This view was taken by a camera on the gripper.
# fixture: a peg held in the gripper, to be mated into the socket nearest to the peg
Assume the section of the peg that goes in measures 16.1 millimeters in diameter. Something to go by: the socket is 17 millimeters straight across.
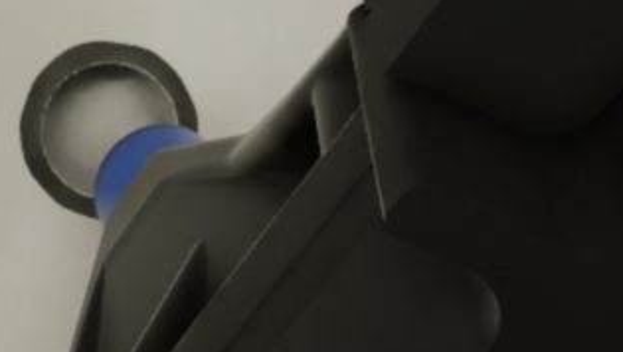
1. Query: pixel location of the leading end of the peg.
(158, 188)
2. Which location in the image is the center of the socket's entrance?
(109, 130)
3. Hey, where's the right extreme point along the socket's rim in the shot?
(179, 130)
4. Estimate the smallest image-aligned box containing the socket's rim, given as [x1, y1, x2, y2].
[40, 61, 179, 200]
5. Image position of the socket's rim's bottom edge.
(109, 200)
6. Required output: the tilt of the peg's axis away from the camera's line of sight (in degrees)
21 degrees
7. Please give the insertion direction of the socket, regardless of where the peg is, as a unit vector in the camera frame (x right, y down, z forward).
[-0.10, 0.09, 0.99]
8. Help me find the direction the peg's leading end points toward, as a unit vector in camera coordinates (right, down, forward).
[-0.30, -0.14, 0.94]
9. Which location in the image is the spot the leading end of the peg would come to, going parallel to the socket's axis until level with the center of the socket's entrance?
(157, 186)
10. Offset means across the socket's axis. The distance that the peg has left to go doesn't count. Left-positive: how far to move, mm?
6 mm
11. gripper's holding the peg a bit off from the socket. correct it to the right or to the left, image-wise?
to the left
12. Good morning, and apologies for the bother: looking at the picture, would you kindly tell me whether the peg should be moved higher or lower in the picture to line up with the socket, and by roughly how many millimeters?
Higher, by 7 mm
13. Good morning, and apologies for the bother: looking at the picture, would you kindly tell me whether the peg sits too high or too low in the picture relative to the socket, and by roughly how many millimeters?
Too low, by 7 mm
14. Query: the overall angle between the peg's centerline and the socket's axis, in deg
18 degrees
